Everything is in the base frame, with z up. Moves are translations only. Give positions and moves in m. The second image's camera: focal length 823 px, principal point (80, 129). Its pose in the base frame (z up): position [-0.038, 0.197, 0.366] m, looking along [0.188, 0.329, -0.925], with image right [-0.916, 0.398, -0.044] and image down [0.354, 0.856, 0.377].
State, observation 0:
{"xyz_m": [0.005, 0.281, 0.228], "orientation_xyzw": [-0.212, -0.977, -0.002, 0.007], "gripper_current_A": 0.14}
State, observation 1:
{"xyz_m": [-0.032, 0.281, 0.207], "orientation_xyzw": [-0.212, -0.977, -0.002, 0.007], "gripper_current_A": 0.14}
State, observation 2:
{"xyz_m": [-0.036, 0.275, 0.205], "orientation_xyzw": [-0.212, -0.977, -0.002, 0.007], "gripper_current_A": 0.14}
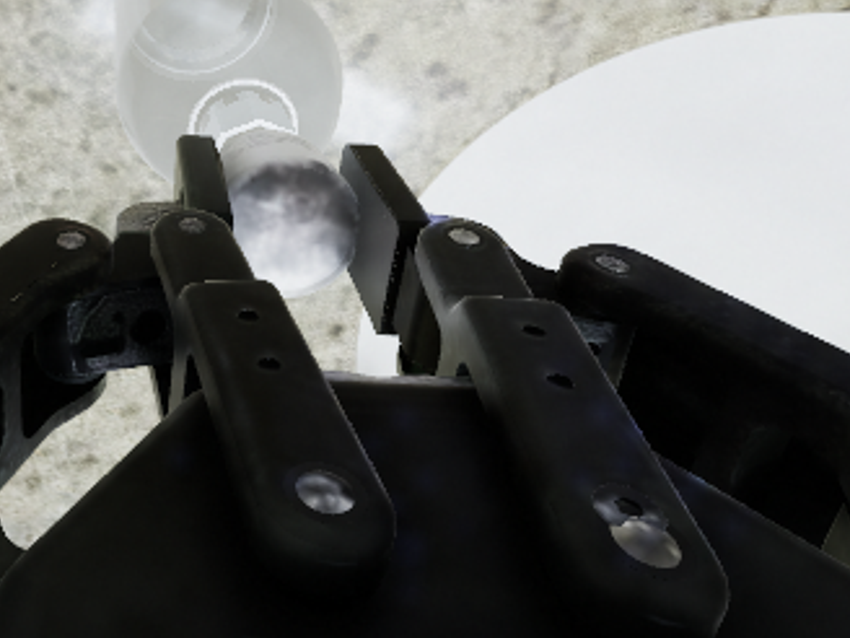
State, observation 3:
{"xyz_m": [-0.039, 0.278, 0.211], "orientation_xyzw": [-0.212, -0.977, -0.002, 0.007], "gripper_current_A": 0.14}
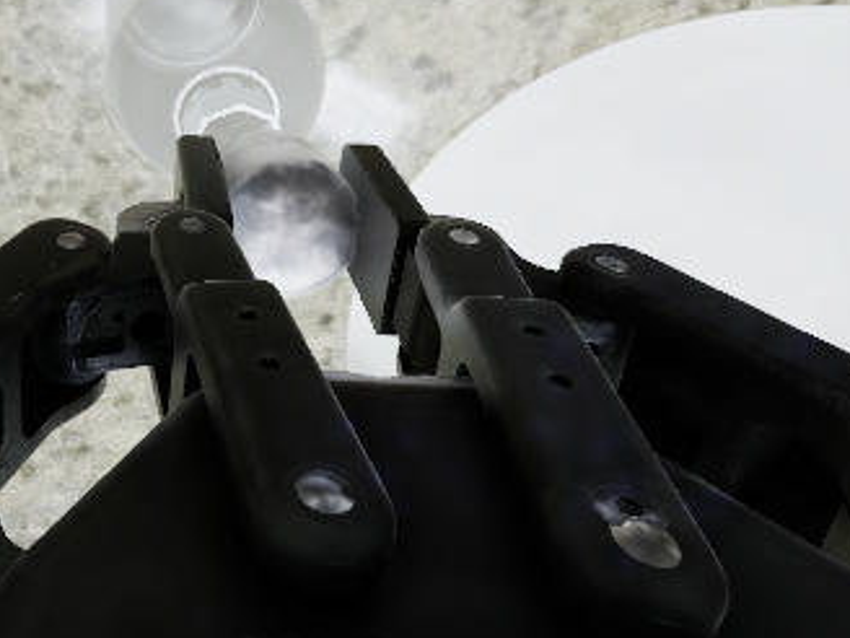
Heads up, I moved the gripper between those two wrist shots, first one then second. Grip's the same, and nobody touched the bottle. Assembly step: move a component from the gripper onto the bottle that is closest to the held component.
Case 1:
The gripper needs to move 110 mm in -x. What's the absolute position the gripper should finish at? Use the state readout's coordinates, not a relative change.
[-0.149, 0.278, 0.211]
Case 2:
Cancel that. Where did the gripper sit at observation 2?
[-0.036, 0.275, 0.205]
